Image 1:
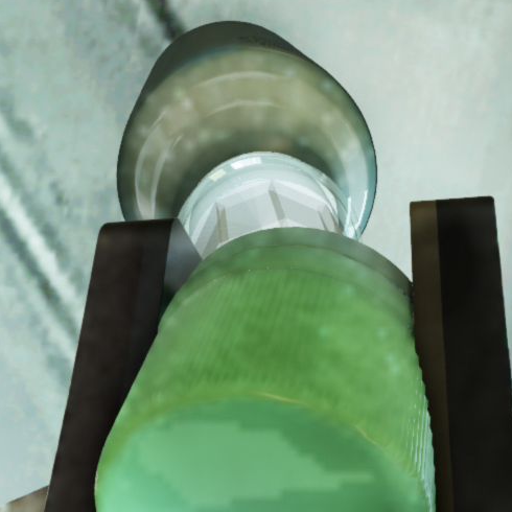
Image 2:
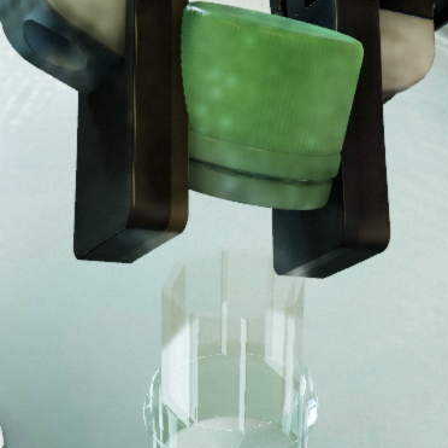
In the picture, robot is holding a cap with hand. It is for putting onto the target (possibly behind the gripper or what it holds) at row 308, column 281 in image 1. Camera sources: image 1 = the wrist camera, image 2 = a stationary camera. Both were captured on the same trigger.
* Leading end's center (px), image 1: (303, 343)
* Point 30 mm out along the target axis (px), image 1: (316, 439)
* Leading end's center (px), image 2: (237, 183)
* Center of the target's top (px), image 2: (234, 281)
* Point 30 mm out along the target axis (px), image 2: (237, 91)
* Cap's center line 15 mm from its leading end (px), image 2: (262, 77)
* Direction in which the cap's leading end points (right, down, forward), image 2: [-0.24, 0.96, 0.11]
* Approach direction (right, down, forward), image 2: [-0.09, 0.91, 0.42]
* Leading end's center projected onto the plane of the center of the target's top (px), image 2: (236, 293)
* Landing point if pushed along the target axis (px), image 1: (285, 281)

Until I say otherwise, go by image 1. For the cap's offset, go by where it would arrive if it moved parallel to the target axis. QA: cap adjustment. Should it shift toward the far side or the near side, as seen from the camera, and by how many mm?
Far side, 2.9 mm

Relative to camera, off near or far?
Near

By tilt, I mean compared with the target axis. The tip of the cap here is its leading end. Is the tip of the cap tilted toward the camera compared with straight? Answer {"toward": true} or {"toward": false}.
{"toward": true}

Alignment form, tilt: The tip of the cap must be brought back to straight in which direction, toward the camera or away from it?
The tip must be brought back 9° away from the camera.

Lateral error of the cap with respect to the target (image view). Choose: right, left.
Right

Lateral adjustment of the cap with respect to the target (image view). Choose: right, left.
Left

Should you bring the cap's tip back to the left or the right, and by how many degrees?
The left, 18°

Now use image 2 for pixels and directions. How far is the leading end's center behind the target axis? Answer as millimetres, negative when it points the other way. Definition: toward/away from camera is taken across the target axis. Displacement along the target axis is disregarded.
-3.1

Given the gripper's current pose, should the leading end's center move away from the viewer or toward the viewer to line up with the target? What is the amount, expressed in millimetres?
3.1 mm away
